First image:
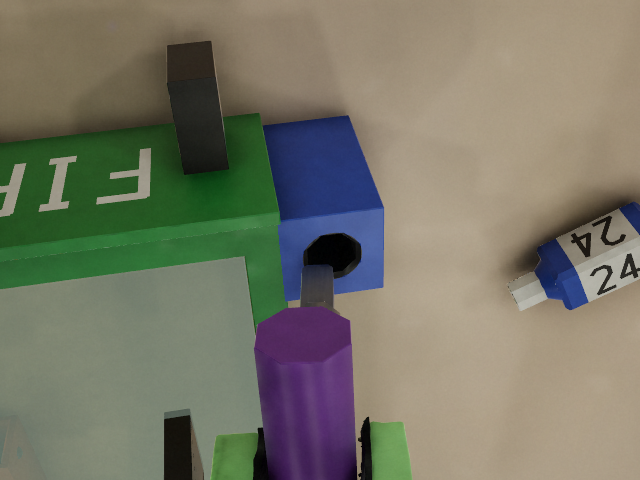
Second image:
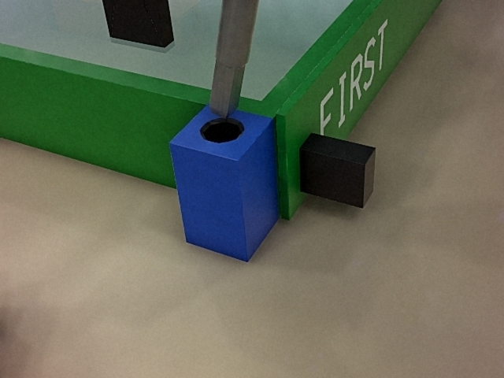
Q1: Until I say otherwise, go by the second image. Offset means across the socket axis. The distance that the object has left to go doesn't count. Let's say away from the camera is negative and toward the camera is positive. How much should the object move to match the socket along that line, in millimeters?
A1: +5.0 mm
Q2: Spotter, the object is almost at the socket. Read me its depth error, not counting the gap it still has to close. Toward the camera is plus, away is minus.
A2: -5.0 mm
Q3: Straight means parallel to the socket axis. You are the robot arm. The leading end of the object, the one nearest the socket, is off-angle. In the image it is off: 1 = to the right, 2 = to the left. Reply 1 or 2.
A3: 2
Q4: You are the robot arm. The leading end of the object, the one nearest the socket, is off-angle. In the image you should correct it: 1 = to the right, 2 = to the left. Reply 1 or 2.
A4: 1
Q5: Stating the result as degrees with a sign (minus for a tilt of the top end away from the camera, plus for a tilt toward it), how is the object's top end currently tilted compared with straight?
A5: -2°
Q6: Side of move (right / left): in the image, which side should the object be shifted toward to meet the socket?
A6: Left
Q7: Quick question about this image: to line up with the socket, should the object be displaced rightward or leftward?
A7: It should be displaced leftward.
